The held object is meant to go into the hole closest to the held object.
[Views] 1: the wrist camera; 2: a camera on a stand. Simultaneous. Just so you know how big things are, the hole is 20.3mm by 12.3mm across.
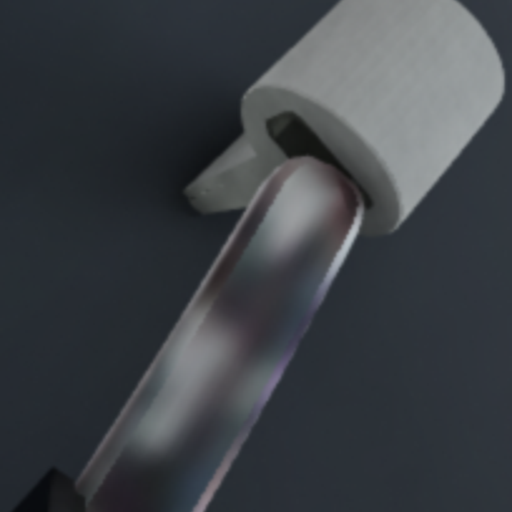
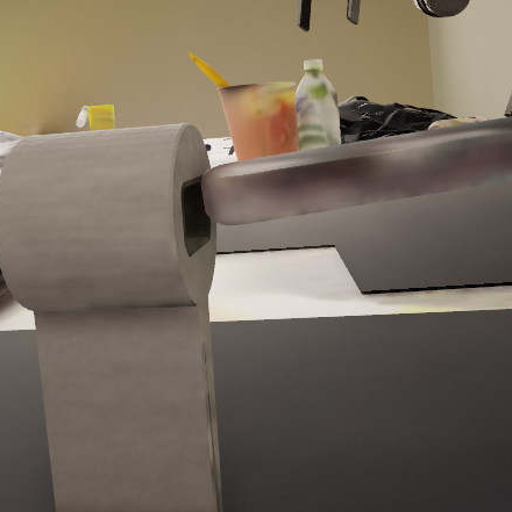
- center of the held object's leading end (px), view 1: (328, 173)
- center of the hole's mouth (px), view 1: (317, 164)
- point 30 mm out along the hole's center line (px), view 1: (207, 277)
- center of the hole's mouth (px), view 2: (197, 213)
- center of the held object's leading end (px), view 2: (203, 196)
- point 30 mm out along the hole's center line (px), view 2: (346, 205)
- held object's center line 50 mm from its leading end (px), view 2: (442, 157)
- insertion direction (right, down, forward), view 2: [-0.98, 0.07, 0.19]
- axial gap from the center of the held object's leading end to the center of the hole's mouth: 1 mm
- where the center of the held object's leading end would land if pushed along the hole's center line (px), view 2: (198, 197)
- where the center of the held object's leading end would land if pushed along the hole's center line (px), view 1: (332, 169)
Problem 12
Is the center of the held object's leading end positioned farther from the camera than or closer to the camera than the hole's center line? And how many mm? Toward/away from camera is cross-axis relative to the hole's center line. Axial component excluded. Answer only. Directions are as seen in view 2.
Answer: farther, 2 mm
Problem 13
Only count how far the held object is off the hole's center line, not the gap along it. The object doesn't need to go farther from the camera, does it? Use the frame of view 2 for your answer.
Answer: No, it doesn't.
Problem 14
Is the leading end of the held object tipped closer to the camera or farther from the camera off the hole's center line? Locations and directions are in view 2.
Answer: closer
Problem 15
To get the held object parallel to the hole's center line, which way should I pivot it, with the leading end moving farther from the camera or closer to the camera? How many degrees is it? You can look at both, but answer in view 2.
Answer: farther, 11.2°
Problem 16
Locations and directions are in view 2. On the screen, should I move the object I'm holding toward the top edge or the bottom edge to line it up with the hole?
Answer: bottom
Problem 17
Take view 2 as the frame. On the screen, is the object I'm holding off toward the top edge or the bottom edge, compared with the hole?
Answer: top
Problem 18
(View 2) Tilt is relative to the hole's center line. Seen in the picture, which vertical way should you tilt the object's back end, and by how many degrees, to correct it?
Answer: Down, 5.9°
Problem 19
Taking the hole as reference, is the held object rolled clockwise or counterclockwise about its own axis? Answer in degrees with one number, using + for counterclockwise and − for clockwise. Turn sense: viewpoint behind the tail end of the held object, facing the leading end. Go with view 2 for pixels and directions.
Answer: 8.8
